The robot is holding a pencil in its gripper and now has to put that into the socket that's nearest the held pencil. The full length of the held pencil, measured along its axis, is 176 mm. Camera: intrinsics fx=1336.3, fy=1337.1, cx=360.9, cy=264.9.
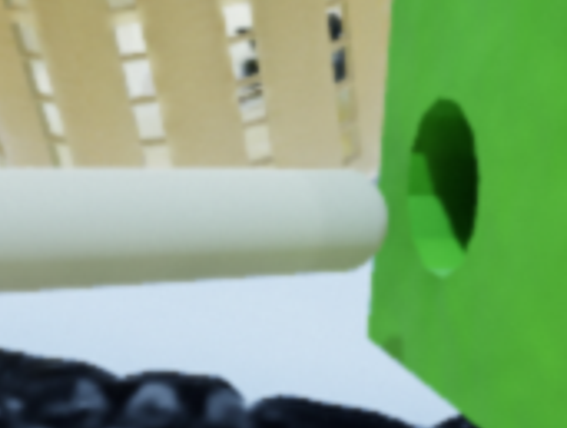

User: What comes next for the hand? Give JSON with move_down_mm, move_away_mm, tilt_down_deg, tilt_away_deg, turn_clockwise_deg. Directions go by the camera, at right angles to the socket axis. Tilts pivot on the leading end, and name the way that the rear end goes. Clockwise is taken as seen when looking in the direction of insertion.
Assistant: {"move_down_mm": -2.4, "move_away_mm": -2.9, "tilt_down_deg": -2, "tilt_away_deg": 13, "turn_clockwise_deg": 0}
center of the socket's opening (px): (441, 187)
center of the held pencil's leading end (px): (368, 219)
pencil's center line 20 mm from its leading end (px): (109, 227)
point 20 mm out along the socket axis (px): (165, 182)
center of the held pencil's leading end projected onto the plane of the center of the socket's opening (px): (424, 219)
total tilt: 13°
